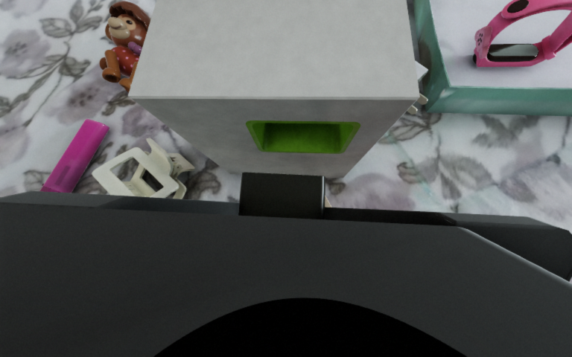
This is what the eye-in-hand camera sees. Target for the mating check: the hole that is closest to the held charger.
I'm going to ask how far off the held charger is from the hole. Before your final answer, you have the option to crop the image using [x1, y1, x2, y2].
[180, 60, 380, 260]
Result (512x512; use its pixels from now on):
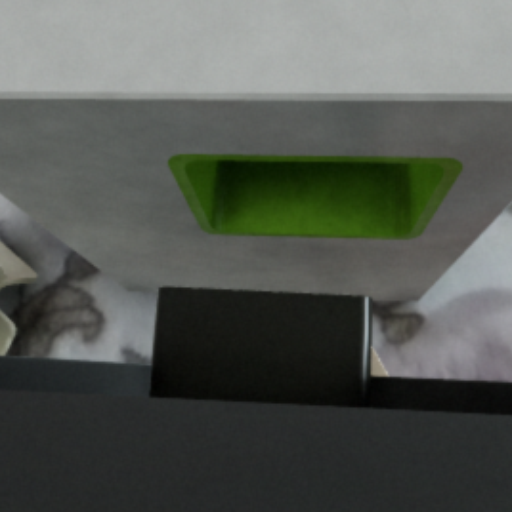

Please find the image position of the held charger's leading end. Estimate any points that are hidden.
(266, 300)

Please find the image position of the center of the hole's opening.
(310, 203)

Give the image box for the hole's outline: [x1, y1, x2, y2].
[179, 159, 449, 236]

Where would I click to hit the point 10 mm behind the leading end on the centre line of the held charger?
(263, 347)

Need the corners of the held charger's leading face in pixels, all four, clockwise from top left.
(153, 283), (375, 294), (351, 313), (183, 305)

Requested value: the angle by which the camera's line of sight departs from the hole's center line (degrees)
64.1

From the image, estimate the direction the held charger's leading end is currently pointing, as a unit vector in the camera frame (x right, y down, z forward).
[0.05, -0.99, 0.14]

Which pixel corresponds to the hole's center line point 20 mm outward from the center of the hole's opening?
(306, 307)

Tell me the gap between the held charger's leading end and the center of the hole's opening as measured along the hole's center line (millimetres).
14.9

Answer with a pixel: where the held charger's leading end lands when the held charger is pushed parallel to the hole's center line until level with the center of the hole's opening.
(269, 235)

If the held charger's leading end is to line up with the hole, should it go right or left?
Right

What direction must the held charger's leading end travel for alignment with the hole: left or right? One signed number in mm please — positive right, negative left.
+7.9

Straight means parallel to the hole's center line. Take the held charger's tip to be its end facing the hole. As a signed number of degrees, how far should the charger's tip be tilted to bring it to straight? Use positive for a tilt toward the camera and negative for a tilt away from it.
-5.8°

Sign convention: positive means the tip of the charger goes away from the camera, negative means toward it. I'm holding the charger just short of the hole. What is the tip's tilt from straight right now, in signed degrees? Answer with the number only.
-5.8

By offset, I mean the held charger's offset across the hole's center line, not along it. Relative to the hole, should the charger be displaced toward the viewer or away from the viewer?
Toward the viewer

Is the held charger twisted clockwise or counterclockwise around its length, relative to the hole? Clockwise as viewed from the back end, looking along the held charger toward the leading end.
Clockwise

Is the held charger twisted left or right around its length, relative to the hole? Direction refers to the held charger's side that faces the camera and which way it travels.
Right

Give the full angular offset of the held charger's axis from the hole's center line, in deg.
5.8
